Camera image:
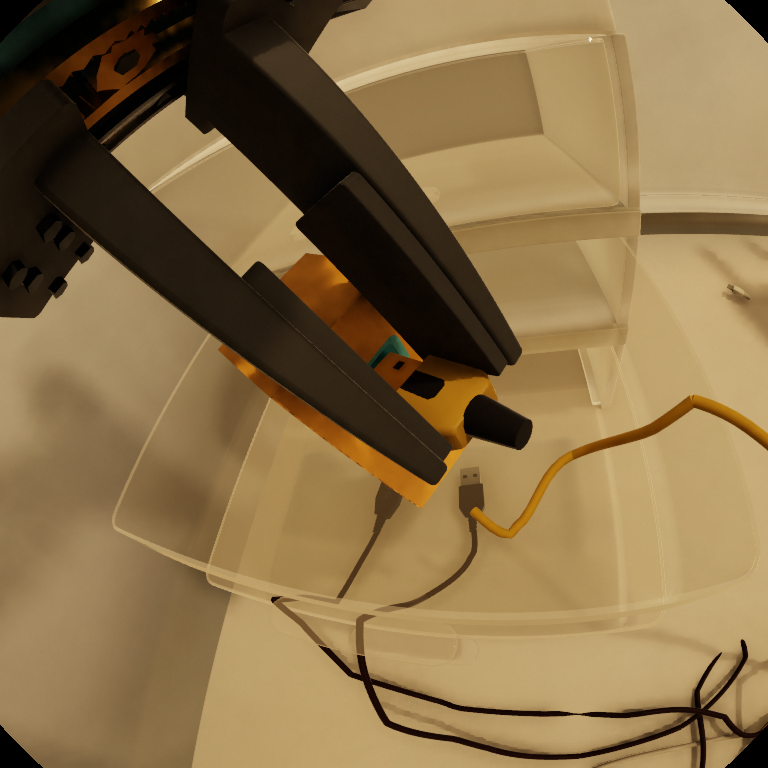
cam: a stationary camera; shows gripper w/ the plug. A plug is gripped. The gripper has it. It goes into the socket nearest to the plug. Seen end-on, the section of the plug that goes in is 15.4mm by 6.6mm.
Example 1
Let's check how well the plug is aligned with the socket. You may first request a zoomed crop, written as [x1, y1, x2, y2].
[290, 230, 620, 560]
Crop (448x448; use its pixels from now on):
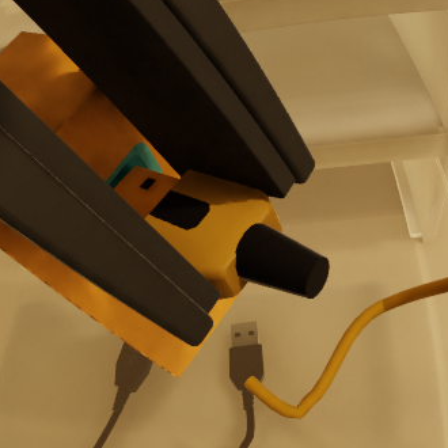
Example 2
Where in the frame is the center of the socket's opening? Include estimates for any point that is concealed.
[117, 203]
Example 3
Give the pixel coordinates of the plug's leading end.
[119, 197]
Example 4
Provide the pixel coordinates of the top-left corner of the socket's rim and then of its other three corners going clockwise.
[136, 150], [156, 180], [98, 254], [73, 229]
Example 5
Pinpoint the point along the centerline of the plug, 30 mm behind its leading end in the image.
[258, 254]
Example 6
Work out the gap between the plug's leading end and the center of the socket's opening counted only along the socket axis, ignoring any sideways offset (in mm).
2.6 mm
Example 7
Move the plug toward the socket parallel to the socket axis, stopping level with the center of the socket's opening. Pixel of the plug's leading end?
[109, 192]
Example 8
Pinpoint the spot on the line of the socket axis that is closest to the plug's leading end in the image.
[126, 208]
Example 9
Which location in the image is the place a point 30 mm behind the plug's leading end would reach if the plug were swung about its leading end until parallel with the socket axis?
[267, 273]
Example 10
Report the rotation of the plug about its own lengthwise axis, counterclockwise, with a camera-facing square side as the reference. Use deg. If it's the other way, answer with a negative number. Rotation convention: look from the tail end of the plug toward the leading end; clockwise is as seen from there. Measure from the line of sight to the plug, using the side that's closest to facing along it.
-26
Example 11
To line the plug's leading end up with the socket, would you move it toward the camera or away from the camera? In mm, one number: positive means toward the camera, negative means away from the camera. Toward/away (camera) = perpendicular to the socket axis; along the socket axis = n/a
-3.2
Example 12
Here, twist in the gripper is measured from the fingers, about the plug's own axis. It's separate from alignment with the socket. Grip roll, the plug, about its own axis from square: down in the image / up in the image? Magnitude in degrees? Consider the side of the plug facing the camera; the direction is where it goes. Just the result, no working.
up, 6°
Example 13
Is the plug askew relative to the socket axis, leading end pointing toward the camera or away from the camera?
away
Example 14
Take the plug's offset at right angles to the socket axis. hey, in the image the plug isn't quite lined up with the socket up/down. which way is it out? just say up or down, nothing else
up
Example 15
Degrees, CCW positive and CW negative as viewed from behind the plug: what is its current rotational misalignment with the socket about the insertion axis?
-6°
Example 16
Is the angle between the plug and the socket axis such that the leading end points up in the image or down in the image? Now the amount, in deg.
down, 3°
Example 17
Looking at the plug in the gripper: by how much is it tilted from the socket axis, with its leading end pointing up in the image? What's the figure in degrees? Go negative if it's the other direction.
-3
